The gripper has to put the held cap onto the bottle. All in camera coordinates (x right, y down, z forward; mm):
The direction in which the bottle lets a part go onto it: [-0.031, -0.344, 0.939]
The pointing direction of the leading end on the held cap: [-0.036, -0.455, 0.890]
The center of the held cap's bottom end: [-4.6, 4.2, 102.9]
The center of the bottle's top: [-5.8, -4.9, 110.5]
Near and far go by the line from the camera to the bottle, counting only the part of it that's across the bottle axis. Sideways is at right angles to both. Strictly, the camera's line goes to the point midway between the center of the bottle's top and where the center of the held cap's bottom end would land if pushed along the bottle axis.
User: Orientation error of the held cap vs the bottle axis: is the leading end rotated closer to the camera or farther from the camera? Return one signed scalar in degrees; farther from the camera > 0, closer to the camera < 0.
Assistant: -7
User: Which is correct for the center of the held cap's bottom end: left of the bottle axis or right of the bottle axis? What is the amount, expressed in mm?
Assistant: right, 1.2 mm
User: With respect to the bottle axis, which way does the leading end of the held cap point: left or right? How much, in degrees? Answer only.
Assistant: left, 1°
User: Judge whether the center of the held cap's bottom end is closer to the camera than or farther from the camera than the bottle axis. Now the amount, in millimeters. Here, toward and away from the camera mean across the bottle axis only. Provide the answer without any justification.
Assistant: farther, 5.9 mm
